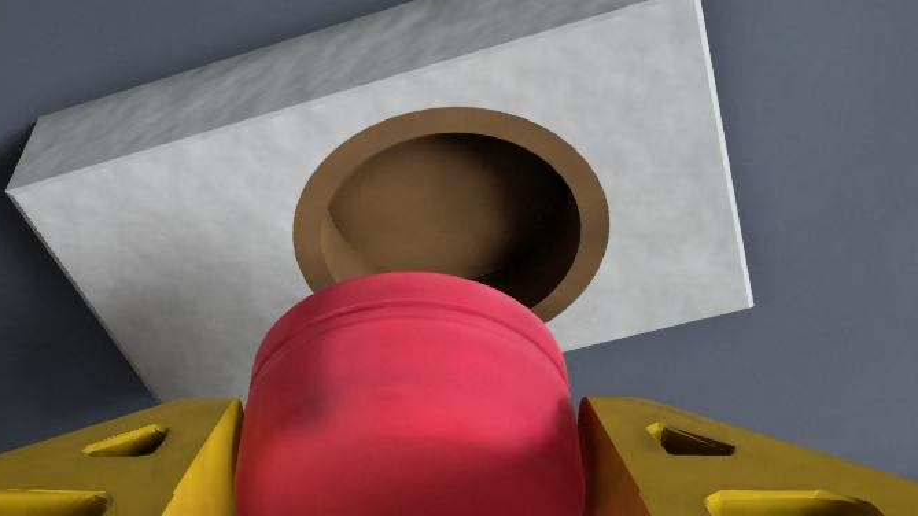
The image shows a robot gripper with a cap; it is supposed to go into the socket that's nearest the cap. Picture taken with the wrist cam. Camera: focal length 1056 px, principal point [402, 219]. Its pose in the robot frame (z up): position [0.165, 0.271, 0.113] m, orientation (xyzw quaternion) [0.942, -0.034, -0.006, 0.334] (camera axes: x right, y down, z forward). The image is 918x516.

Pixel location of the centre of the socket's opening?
[450, 240]

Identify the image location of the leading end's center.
[409, 385]

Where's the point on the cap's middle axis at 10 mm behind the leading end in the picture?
[409, 467]

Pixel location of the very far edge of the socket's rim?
[453, 332]

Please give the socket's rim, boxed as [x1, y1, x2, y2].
[321, 133, 581, 331]

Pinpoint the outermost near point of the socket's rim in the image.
[447, 132]

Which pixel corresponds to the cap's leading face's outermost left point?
[253, 390]

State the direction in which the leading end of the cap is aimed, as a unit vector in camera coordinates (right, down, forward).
[0.01, -0.63, 0.78]

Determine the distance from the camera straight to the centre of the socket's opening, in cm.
13.2 cm

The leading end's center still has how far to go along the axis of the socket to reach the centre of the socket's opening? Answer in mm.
29.3 mm

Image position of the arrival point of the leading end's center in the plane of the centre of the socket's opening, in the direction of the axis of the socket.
[405, 203]

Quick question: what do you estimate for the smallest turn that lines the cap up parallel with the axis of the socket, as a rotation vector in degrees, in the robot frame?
[0, 1, 0]

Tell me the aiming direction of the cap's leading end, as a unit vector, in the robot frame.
[0.02, 0.00, -1.00]

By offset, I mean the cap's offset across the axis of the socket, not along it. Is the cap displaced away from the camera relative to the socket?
No

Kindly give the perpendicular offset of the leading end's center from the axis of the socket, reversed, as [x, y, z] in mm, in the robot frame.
[5.3, -6.2, 0.0]
